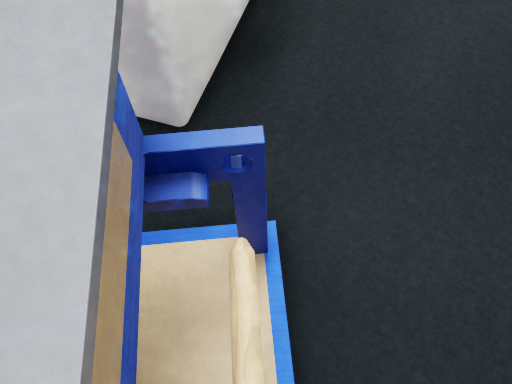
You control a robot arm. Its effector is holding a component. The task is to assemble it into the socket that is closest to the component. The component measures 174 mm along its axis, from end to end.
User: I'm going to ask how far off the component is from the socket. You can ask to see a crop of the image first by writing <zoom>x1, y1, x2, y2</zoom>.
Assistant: <zoom>100, 40, 410, 350</zoom>
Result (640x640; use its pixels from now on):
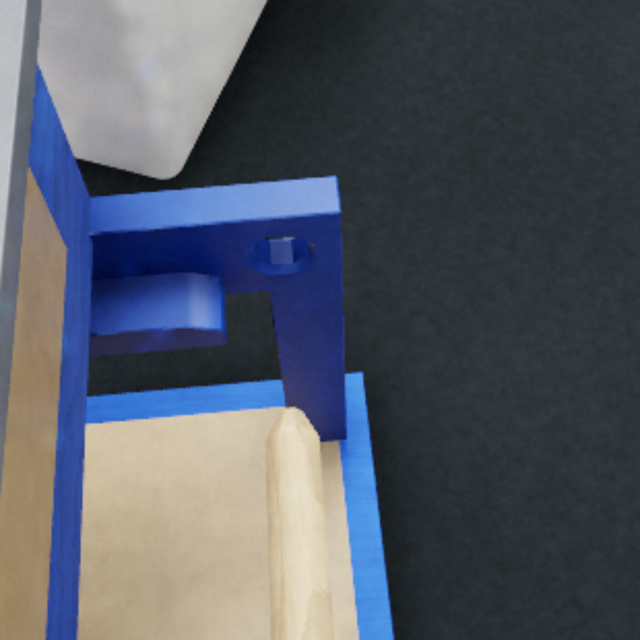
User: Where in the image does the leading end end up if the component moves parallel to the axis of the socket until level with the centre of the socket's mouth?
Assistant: (277, 235)
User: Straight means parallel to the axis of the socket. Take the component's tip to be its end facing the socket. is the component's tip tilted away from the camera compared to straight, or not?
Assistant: yes
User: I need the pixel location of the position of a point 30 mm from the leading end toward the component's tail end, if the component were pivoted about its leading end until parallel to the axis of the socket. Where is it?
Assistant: (306, 610)
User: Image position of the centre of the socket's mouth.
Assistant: (281, 255)
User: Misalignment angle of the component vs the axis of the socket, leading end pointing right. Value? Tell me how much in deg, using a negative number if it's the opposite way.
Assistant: 1
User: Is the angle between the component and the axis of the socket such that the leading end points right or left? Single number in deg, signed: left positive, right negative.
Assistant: -1
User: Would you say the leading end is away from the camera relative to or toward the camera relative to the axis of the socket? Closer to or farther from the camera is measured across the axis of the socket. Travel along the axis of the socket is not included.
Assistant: Toward
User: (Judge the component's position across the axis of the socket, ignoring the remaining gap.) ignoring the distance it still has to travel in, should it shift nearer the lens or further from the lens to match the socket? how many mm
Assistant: further from the lens, 6.2 mm
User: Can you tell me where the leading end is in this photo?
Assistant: (291, 413)
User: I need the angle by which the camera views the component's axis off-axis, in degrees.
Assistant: 51 deg
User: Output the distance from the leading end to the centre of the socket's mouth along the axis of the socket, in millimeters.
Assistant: 33.2 mm
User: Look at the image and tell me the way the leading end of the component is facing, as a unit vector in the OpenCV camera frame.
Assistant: [-0.06, -0.71, 0.70]
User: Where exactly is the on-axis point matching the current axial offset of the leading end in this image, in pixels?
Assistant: (294, 429)
